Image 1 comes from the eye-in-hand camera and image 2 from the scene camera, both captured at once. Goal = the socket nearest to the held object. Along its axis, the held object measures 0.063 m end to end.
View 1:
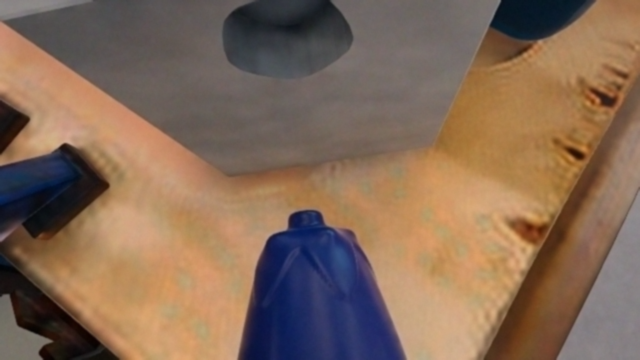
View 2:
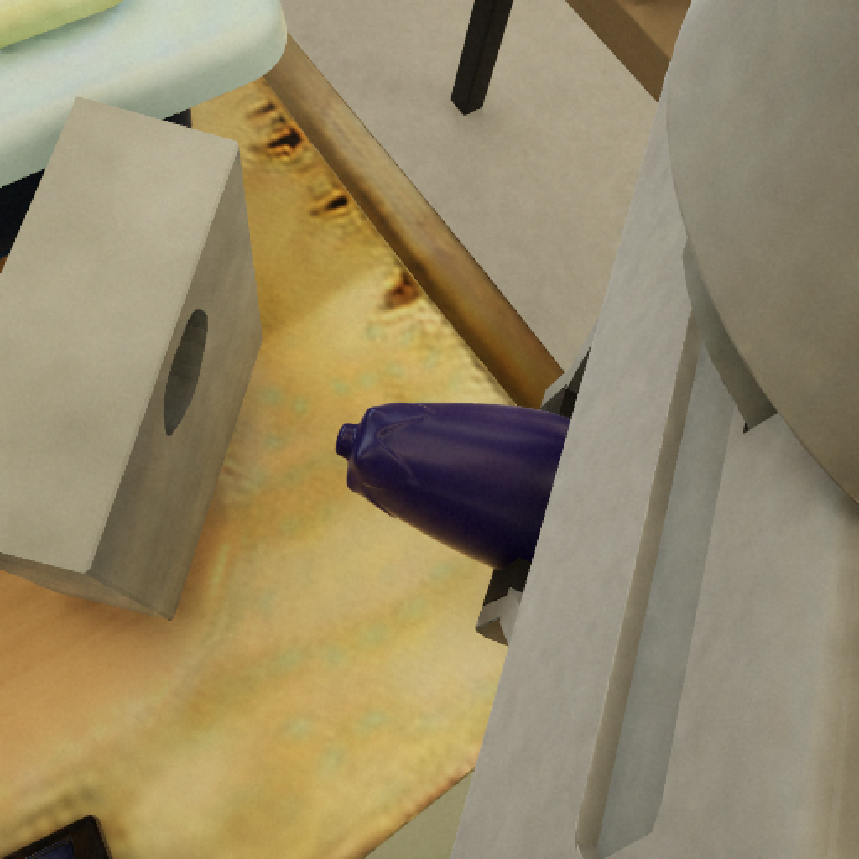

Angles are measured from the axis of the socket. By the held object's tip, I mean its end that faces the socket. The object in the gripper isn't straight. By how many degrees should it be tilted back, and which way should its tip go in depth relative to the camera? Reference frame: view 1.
3°, tip away from the camera
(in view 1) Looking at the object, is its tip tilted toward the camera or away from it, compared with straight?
toward
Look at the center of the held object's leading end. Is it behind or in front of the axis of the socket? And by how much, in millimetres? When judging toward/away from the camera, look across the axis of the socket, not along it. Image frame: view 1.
12.0 mm behind
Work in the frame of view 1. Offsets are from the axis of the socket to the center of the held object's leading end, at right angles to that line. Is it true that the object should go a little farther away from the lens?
No
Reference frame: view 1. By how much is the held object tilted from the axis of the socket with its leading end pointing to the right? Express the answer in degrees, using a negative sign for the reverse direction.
0
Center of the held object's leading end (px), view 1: (304,210)
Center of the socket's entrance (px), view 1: (287,43)
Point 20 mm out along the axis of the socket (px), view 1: (297,137)
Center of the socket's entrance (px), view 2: (186,371)
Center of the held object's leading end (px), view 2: (336,437)
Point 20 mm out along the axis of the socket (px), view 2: (285,397)
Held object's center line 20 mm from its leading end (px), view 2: (427,463)
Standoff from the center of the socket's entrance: 31.4 mm
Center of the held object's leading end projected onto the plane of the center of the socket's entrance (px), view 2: (190,398)
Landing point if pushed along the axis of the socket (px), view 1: (290,76)
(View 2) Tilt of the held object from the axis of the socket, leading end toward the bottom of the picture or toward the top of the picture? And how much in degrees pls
1 degree up
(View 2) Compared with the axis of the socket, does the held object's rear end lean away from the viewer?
Yes
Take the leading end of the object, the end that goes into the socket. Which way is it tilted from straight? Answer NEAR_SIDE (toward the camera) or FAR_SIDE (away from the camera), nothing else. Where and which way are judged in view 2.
NEAR_SIDE
